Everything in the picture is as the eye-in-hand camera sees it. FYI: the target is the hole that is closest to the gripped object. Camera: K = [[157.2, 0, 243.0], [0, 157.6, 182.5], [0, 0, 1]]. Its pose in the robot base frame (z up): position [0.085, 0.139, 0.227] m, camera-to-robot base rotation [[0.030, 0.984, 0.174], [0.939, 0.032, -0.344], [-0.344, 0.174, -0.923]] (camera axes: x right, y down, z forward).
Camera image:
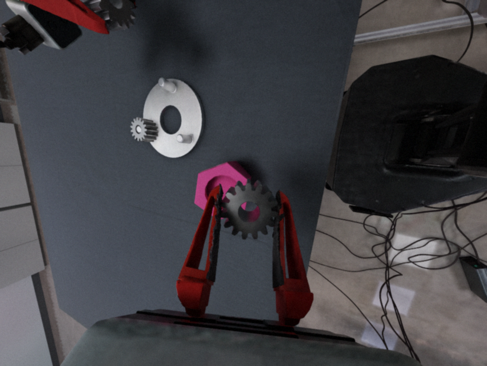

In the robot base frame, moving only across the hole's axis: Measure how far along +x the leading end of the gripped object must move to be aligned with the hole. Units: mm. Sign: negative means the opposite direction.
7.4
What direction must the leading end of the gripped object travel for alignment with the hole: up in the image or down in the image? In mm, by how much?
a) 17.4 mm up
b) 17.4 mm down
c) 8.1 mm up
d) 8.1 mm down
d
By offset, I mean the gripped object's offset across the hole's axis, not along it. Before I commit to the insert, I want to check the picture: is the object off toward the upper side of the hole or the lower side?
It's off toward the upper side in the picture.
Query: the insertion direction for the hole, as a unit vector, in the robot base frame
[0.00, -0.45, -0.89]
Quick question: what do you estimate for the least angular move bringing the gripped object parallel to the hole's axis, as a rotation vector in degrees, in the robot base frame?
[-9, 2, -1]
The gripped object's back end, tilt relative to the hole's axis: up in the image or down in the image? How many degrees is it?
Up, 2°
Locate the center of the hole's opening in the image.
(222, 192)
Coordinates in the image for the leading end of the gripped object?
(249, 202)
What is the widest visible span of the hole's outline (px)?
35 px
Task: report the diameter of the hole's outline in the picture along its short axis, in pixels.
34 px
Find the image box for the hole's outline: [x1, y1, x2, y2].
[204, 175, 240, 209]
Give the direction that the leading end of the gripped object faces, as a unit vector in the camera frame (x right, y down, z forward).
[0.03, -0.14, 0.99]
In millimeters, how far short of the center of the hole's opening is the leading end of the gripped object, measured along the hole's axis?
Hard to tell when looking along the axis: roughly 73 to 95 mm. A side view would help.
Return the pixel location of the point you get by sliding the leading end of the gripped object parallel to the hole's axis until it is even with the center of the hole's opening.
(240, 186)
